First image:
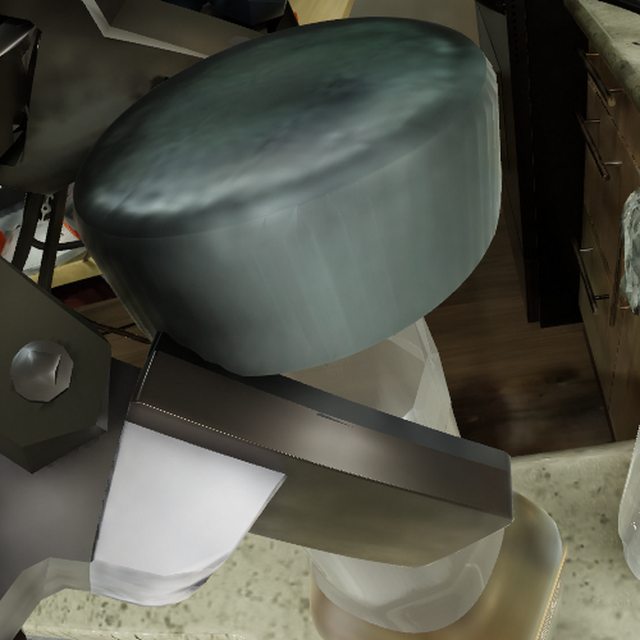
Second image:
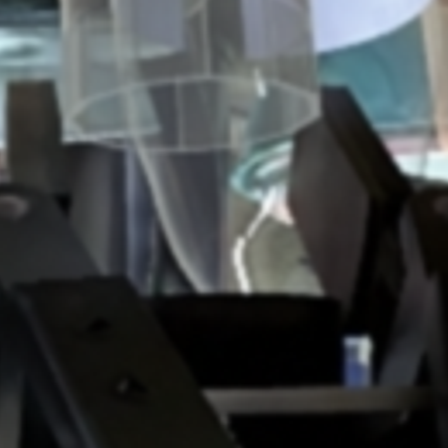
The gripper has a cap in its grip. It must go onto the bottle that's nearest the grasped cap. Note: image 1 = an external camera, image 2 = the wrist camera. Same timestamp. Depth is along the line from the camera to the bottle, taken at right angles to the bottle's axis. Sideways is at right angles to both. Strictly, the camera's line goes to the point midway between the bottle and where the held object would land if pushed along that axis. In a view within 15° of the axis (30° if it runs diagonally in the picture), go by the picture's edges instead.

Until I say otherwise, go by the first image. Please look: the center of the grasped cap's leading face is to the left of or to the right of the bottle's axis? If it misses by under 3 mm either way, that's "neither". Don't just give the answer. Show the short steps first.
Leading end at [305, 220], bottle at [312, 371]
Gap along the axis ≈ 24.8 mm
Pushed straight on, it lands at [363, 363]
Its miss has a component of 49.6 px to the right
Scale that way ≈ 7.24 px/mm
Offset = 49.6 / 7.24 = 6.9 mm
=> right

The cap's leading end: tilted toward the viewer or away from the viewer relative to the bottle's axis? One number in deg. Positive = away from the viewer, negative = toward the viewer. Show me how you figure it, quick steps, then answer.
If it were straight, the cap would be seen about 56° from end-on
It's seen about 55° from end-on
Its rear end leans 56 - 55 = 1° toward the viewer, so its leading end points away from the viewer
=> +1

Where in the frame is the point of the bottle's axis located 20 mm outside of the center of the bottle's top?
[258, 266]

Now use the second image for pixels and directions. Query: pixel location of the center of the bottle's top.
[192, 117]

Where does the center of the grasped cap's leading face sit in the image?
[195, 308]

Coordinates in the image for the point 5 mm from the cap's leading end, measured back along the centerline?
[195, 344]

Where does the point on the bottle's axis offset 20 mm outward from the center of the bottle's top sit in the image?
[199, 264]

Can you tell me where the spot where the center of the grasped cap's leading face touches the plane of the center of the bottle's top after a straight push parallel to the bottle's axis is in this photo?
[188, 133]
